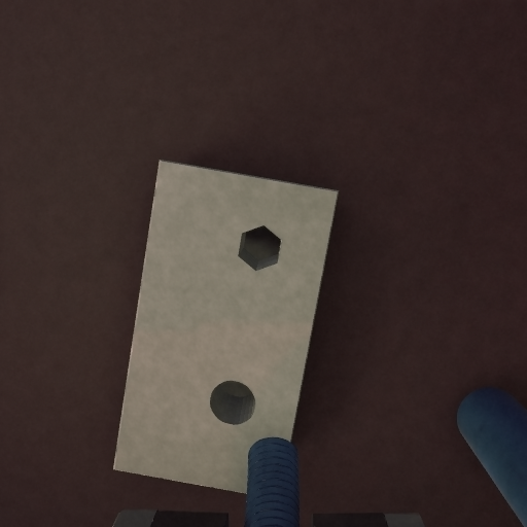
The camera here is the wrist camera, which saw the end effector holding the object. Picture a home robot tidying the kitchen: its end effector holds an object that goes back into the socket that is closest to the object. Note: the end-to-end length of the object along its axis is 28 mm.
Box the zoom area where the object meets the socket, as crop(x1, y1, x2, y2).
crop(130, 277, 380, 527)
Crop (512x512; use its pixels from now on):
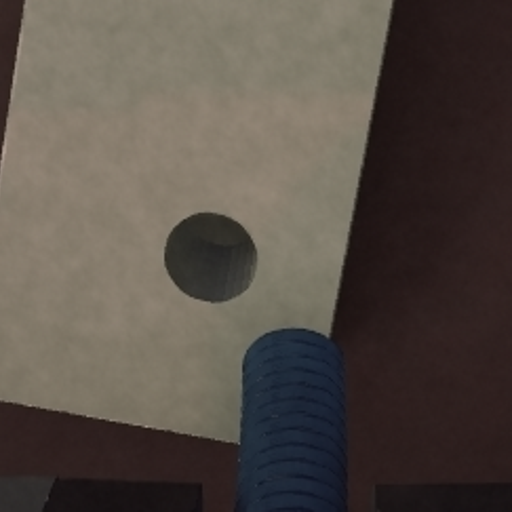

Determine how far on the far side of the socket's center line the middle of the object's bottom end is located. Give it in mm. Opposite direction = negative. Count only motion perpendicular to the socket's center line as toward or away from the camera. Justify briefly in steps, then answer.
Leading end at (294, 358), socket at (211, 257)
Gap along the axis ≈ 27.8 mm
Pushed straight in, it lands at (298, 238)
Its miss has a component of 32.0 px nearer to the camera
Scale that way ≈ 9.58 px/mm
Offset = 32.0 / 9.58 = 3.3 mm
=> -3.3

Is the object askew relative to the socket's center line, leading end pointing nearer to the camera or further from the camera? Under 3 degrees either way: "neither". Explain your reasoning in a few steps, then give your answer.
If it were straight, the object would be seen about 24° from end-on
It's seen about 48° from end-on
Its back end leans 48 - 24 = 24° further from the camera, so its leading end points nearer to the camera
=> nearer
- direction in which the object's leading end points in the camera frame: [0.05, -0.51, 0.86]
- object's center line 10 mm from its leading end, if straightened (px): (291, 420)
